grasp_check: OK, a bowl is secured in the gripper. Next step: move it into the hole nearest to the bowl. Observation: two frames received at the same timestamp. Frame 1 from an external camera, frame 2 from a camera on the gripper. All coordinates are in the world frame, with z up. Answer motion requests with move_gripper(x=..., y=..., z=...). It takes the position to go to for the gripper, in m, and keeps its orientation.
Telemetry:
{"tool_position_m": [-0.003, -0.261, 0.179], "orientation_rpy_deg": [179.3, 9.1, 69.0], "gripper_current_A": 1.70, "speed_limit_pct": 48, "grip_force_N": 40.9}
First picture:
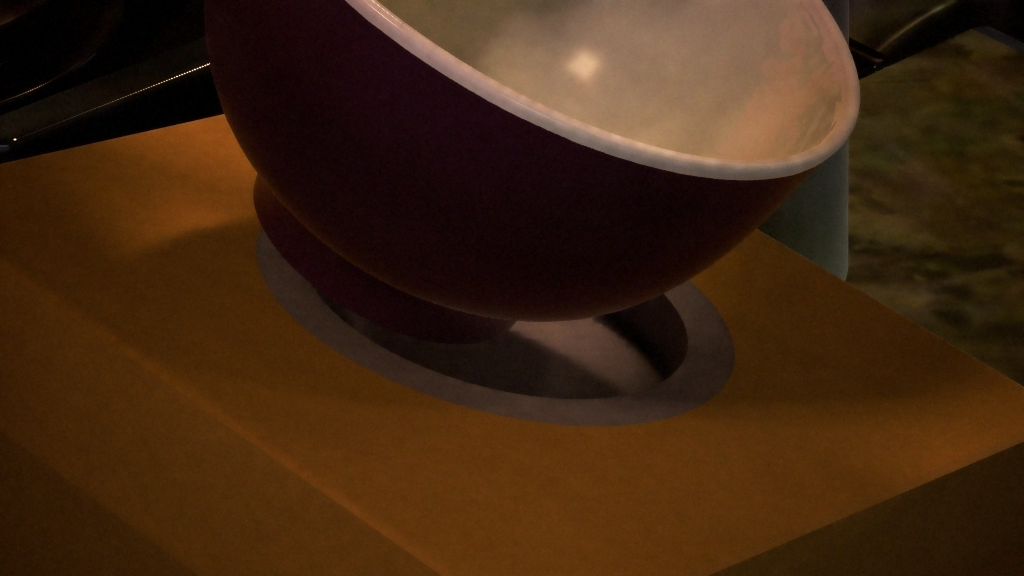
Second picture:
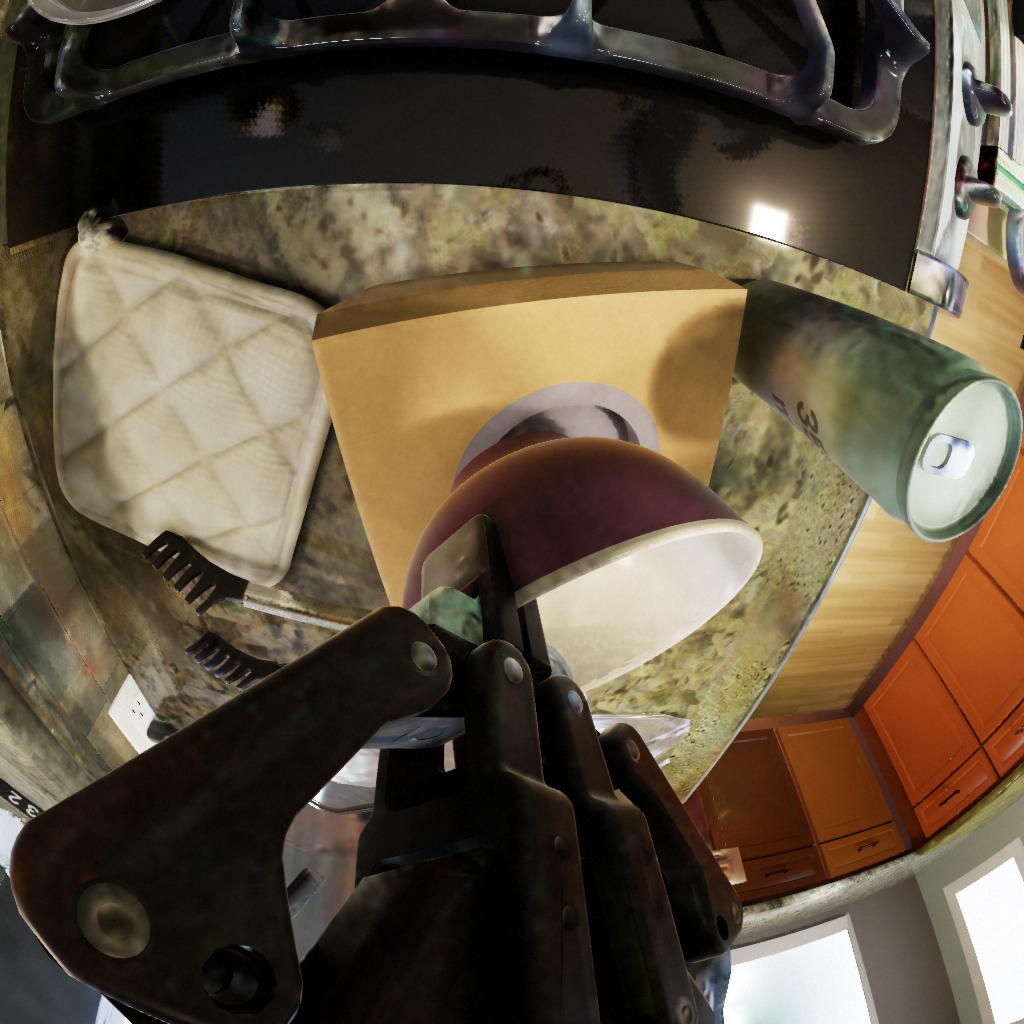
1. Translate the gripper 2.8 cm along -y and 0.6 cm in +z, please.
move_gripper(x=-0.003, y=-0.289, z=0.185)
